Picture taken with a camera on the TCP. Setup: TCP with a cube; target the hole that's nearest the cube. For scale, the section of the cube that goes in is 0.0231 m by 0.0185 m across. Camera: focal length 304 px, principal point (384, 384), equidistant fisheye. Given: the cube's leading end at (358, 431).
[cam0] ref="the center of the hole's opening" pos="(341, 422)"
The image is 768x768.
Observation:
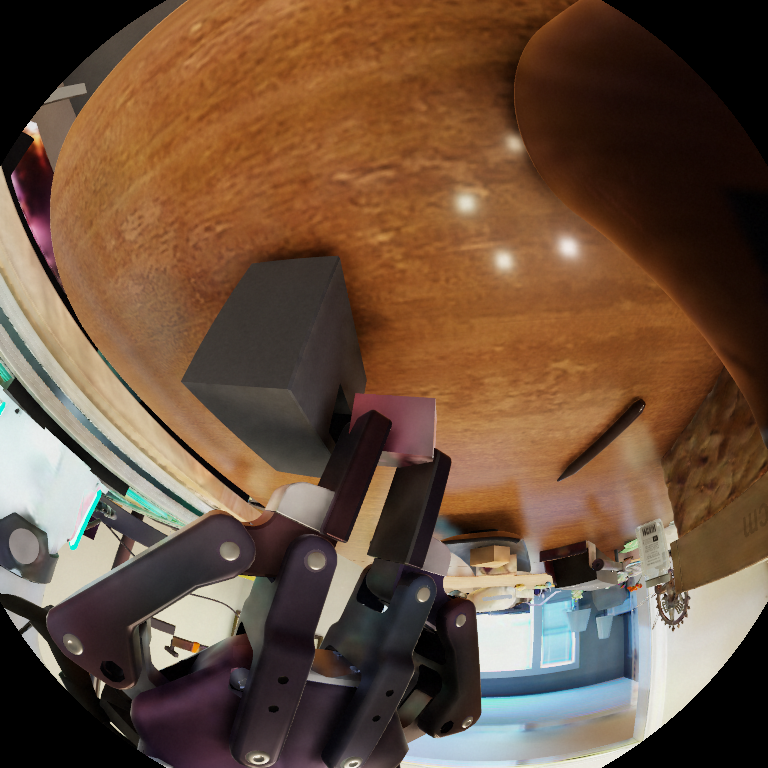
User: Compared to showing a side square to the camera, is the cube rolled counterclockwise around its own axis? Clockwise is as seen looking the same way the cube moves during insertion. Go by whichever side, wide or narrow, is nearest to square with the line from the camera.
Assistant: No
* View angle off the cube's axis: 76.7°
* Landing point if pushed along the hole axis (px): (335, 429)
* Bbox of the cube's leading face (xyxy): [346, 393, 367, 464]
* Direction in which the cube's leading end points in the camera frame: [-0.99, -0.04, 0.16]
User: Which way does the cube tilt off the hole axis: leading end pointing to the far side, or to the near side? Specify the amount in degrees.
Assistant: Far side, 1.1°
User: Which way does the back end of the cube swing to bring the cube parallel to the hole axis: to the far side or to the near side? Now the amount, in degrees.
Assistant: Far side, 1.1°
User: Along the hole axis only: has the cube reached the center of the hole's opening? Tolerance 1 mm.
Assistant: No
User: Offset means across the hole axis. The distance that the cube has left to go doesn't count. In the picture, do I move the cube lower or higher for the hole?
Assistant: Move it higher in the picture.
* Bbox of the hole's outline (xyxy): [328, 382, 351, 457]
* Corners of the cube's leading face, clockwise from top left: (355, 393), (367, 419), (361, 464), (346, 446)
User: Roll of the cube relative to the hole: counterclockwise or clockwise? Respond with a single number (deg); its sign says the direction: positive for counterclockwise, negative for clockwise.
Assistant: 5.9
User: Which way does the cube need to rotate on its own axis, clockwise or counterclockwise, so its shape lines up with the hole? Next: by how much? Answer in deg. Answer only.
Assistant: Clockwise, 5.9°
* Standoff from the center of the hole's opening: 8.3 mm
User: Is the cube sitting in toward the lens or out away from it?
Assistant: in
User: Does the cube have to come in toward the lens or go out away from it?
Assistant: out
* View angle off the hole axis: 74.6°
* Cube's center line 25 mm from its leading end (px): (431, 435)
